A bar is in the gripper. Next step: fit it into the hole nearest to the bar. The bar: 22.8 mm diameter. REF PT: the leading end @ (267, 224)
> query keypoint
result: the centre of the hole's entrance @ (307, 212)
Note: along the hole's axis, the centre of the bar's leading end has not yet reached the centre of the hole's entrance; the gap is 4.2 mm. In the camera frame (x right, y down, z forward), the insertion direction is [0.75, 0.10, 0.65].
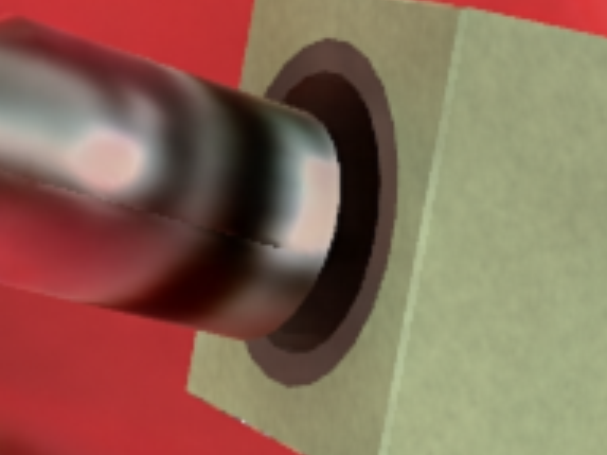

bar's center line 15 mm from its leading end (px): (128, 184)
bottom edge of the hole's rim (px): (289, 354)
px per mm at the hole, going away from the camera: 4.8
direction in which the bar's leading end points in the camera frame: [0.66, 0.22, 0.72]
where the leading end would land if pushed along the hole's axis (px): (306, 229)
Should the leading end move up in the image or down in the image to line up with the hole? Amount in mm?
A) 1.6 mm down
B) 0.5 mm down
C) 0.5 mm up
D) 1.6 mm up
D
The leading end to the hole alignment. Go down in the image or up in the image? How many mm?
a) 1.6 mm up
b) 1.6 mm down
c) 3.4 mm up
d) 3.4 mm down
a
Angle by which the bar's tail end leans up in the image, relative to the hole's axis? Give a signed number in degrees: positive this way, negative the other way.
7
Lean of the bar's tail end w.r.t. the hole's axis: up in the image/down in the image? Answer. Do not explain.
up
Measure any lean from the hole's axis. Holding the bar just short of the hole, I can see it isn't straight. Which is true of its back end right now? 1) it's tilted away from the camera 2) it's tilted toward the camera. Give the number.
2
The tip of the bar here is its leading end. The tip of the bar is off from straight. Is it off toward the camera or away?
away
